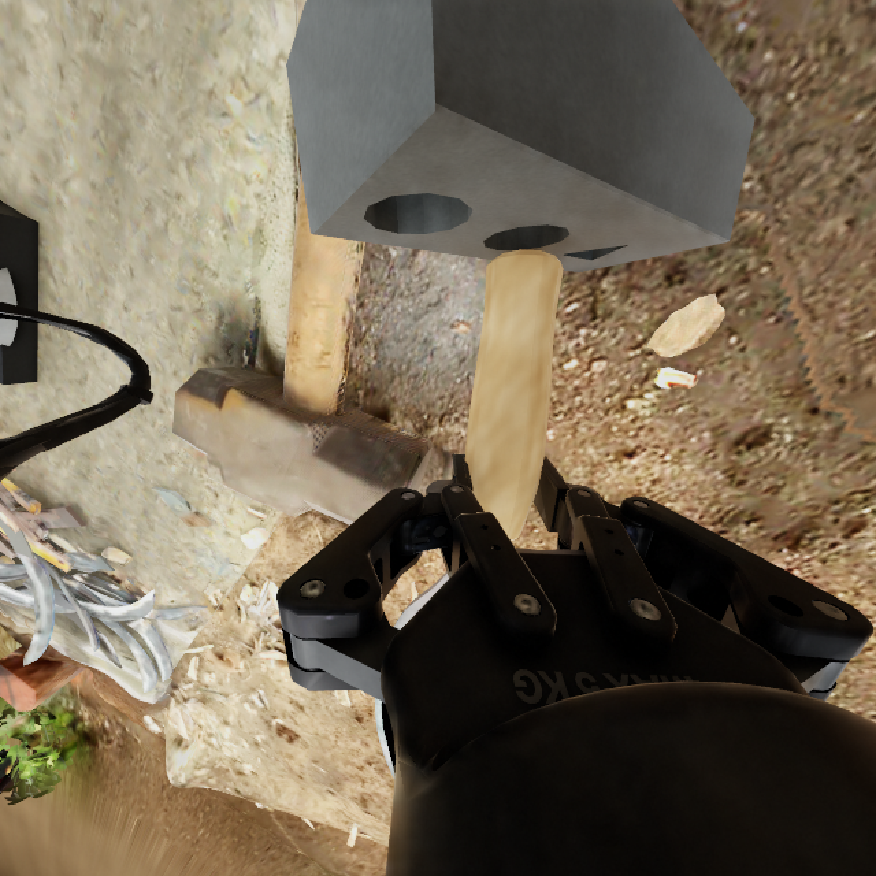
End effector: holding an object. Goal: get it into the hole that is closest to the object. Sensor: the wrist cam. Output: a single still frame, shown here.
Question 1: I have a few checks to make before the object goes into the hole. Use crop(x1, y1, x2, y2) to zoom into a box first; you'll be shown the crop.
crop(370, 150, 700, 480)
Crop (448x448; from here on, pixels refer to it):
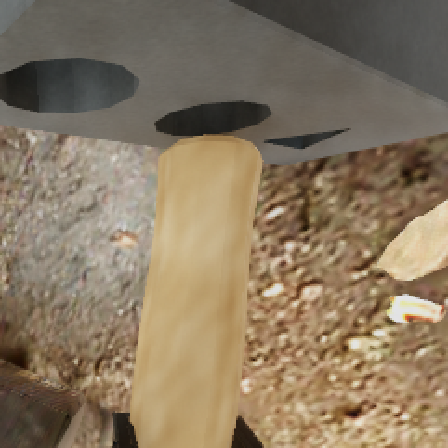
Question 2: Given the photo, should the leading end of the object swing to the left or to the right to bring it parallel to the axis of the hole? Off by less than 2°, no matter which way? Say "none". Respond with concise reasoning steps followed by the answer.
Leading end at x=210, y=152
50 mm back along its center line: x=193, y=309
If it were straight, that would be at x=204, y=309
The difference has a component of 11.4 px to the left
At about 2.94 px/mm, that's 11.4 / 2.94 = 3.9 mm
Its rear end leans asin(3.9 / 50) = 4° that way, so its leading end points to the right
Final answer: Left
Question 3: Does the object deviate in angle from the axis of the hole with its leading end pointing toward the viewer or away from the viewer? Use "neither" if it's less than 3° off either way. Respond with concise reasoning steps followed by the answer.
If it were straight, the object would be seen about 79° from end-on
It's seen about 71° from end-on
Its rear end leans 79 - 71 = 8° toward the viewer, so its leading end points away from the viewer
Final answer: Away
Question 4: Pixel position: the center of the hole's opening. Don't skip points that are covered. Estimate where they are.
x=211, y=120
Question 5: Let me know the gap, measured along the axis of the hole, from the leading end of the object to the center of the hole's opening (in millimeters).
7.6
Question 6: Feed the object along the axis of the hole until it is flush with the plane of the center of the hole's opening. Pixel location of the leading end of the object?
x=211, y=125
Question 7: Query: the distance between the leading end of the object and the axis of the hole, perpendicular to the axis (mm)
5.0
